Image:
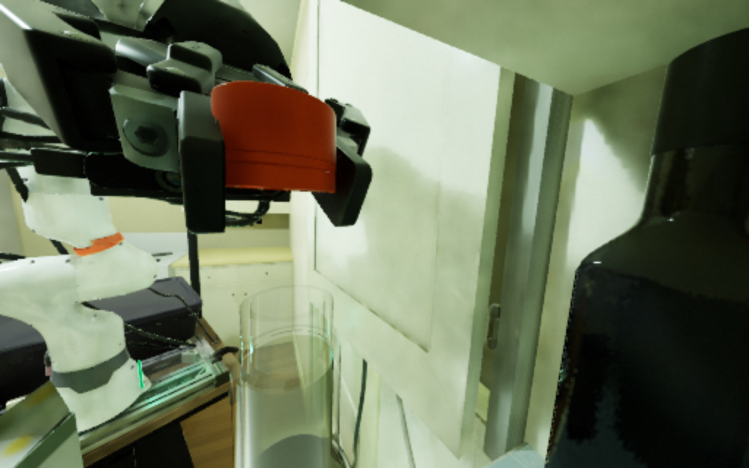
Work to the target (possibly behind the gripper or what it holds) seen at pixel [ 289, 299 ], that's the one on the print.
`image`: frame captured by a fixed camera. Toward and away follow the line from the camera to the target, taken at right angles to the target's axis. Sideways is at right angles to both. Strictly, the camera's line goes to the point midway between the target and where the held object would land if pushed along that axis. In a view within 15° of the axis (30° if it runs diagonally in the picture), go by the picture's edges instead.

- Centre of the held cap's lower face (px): (280, 189)
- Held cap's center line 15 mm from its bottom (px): (279, 136)
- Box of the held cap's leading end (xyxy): [215, 186, 334, 192]
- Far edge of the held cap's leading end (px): (281, 190)
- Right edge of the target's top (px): (332, 295)
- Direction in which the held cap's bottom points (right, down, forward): [-0.05, 0.99, 0.16]
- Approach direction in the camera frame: [-0.04, 0.99, 0.13]
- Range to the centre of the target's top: 7.6 cm
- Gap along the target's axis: 32.7 mm
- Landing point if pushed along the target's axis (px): (281, 296)
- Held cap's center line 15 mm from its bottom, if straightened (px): (280, 136)
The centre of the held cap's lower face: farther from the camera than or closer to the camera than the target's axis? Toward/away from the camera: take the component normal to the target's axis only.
Farther
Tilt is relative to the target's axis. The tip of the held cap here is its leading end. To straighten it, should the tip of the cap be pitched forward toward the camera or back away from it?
The tip should be pitched forward toward the camera.
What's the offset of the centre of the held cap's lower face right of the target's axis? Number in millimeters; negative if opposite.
-2.2
